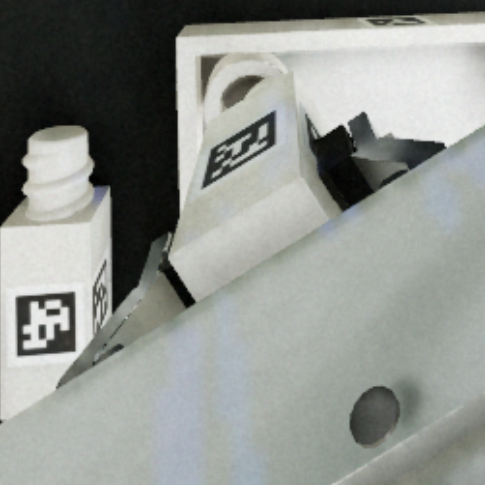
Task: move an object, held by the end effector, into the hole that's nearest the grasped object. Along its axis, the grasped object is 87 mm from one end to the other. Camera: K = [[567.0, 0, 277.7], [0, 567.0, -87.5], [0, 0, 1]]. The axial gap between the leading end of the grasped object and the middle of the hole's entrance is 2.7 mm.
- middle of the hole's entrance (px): (253, 108)
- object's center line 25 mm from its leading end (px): (276, 136)
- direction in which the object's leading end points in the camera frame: [0.00, -0.05, 1.00]
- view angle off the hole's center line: 16 degrees
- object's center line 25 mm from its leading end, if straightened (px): (281, 127)
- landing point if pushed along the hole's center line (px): (276, 102)
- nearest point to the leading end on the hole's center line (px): (253, 110)
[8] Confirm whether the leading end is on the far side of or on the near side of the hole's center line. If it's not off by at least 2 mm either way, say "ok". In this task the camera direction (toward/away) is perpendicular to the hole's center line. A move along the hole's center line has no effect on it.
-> ok
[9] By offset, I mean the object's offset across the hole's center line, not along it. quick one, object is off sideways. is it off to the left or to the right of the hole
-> to the right
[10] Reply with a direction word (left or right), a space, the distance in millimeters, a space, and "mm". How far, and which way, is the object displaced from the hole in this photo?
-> right 7.9 mm
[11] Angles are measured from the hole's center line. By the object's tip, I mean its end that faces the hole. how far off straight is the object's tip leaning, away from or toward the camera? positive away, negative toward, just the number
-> -6°
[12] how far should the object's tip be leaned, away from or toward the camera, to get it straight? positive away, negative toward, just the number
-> +6°
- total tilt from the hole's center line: 7 degrees
